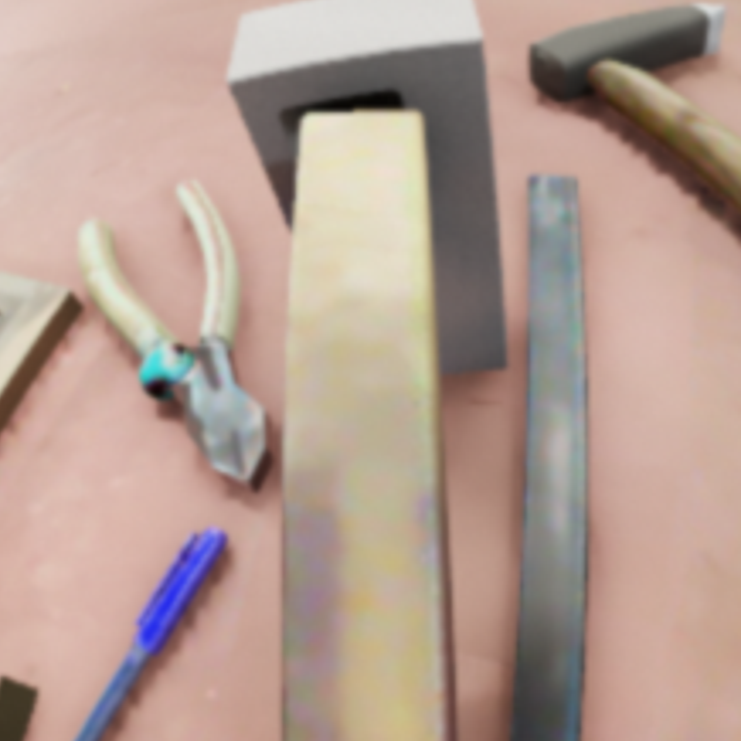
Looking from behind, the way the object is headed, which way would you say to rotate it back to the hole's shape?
Counterclockwise.
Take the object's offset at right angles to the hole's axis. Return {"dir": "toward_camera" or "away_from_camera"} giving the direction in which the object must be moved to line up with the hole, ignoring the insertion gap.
{"dir": "away_from_camera"}
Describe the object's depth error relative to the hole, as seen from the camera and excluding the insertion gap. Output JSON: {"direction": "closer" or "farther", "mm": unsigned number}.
{"direction": "closer", "mm": 4.0}
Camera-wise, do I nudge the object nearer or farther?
farther
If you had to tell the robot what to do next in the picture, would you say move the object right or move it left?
I'd say move it left.
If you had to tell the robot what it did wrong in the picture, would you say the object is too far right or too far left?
I'd say it's too far right.
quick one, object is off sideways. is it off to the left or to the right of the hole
to the right
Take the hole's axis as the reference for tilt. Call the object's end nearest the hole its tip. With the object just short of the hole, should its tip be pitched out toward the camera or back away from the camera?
Back away from the camera
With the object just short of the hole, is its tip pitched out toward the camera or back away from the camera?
Out toward the camera
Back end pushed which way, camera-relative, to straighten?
Toward the camera.
